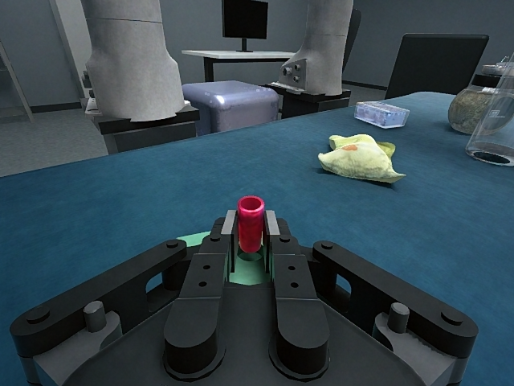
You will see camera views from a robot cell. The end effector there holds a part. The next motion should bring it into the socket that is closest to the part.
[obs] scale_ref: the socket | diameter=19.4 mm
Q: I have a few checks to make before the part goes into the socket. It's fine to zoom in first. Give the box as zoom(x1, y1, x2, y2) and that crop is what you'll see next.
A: zoom(200, 170, 320, 290)
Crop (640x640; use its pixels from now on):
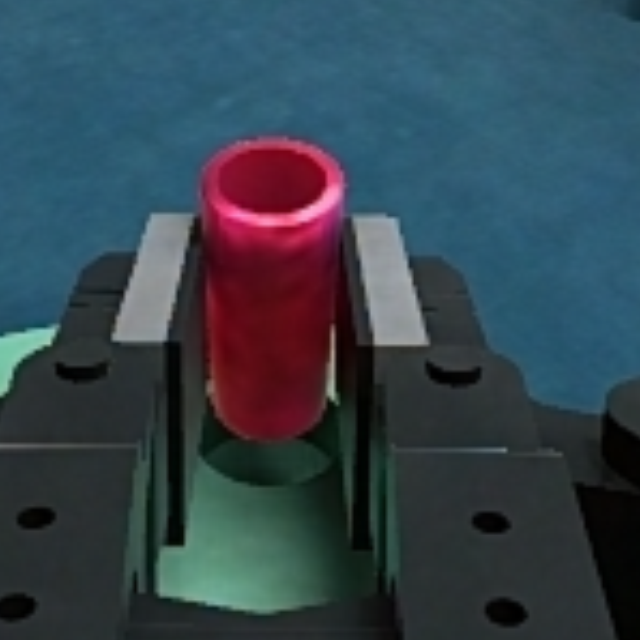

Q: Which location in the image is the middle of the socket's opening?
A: (268, 428)

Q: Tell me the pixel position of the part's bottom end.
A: (269, 400)

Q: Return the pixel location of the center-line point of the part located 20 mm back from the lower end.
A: (271, 283)

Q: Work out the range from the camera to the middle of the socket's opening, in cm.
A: 17.1 cm

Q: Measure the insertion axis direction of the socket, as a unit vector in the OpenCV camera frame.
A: [-0.04, 0.85, 0.52]

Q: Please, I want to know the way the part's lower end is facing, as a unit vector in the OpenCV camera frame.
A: [-0.02, 0.82, 0.58]

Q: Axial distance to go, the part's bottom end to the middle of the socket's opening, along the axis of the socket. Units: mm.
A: 2.0 mm

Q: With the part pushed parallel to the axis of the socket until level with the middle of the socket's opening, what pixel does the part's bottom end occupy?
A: (269, 412)

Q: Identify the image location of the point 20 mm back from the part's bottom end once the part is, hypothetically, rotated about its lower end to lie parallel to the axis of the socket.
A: (273, 276)

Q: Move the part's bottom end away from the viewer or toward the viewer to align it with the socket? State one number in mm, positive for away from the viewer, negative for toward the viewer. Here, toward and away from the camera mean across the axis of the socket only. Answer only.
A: -2.8

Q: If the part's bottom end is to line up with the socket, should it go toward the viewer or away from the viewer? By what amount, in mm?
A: 2.8 mm toward

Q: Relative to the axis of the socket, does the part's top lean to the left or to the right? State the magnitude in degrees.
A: 0.9° left
